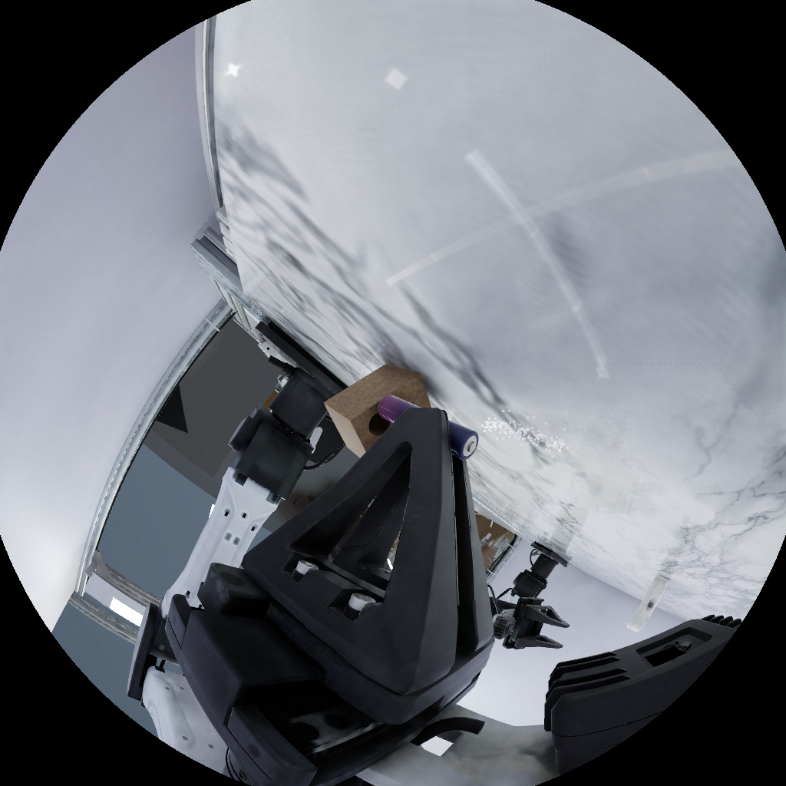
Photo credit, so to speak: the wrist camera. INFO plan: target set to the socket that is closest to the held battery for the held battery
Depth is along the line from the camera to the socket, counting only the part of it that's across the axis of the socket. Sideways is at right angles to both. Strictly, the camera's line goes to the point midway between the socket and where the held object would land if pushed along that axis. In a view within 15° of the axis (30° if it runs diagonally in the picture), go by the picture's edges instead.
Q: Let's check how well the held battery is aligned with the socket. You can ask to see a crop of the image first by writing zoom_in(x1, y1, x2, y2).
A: zoom_in(320, 350, 430, 460)
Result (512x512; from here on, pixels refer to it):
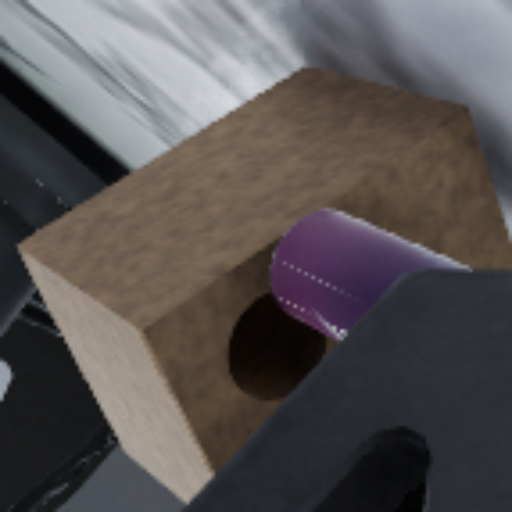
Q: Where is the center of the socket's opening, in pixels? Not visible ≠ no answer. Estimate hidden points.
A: (278, 345)
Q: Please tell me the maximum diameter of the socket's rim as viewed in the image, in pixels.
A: 117
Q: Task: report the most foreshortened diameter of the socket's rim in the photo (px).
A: 93
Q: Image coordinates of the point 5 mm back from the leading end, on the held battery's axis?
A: (346, 278)
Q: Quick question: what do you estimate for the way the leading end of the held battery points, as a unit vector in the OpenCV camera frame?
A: [-0.63, -0.27, 0.73]
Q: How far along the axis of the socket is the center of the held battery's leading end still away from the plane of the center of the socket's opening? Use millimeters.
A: 2.7 mm
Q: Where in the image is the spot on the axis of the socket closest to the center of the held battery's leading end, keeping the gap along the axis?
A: (294, 354)
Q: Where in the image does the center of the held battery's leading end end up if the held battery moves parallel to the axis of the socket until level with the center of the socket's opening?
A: (295, 253)
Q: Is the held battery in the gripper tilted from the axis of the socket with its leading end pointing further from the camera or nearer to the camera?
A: nearer
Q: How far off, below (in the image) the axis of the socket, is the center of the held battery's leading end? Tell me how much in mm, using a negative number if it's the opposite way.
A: -8.2
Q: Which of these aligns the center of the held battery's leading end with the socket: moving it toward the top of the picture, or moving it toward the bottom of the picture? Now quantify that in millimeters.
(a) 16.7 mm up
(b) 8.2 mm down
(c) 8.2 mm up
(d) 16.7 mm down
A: b
